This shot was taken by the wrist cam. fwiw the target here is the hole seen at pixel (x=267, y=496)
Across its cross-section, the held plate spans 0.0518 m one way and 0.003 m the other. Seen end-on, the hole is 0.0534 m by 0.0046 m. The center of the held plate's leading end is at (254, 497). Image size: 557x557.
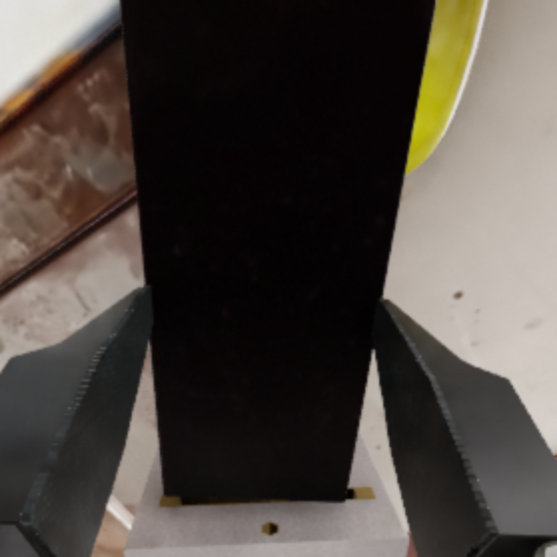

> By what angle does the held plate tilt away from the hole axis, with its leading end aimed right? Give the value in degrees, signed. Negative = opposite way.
-3
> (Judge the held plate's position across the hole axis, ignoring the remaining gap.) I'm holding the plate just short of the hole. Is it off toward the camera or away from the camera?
It's off toward the camera.
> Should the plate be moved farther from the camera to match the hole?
Yes
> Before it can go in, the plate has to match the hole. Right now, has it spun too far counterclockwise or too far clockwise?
clockwise
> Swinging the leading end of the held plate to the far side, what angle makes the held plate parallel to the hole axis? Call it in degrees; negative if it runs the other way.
-1
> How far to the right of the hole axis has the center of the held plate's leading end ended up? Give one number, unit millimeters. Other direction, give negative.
-3.8
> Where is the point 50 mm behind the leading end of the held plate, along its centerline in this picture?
(262, 330)
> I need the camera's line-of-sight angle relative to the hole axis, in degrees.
49°
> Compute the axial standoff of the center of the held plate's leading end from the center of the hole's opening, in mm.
4.2 mm
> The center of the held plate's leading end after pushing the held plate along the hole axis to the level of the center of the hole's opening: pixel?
(255, 508)
